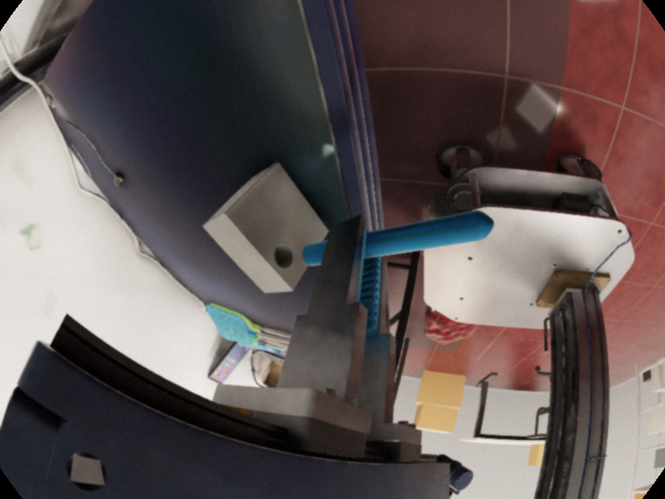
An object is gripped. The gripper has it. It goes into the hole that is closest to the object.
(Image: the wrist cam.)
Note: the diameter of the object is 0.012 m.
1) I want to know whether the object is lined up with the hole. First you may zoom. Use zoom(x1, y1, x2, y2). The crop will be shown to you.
zoom(240, 220, 340, 320)
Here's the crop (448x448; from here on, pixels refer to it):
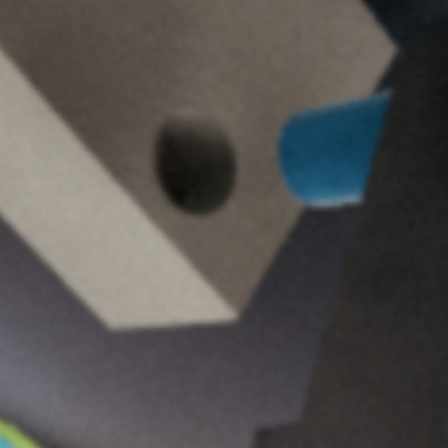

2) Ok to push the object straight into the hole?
Not yet. Move the object 2.5 mm up in the image. Then guide it straight in.

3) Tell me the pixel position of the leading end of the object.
[309, 158]

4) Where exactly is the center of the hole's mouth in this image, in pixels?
[196, 162]

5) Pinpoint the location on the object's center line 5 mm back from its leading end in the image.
[340, 152]

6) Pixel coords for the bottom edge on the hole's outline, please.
[207, 215]

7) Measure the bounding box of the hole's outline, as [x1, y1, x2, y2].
[154, 109, 236, 215]

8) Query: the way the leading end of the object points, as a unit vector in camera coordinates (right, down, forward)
[-0.78, 0.14, 0.61]

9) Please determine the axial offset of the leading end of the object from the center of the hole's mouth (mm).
21.2

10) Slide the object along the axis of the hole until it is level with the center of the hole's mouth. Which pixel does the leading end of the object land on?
[200, 180]

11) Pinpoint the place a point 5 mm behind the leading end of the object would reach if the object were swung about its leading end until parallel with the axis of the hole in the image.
[338, 152]

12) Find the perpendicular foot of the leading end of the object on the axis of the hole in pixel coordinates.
[304, 138]

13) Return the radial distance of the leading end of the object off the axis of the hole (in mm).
2.5
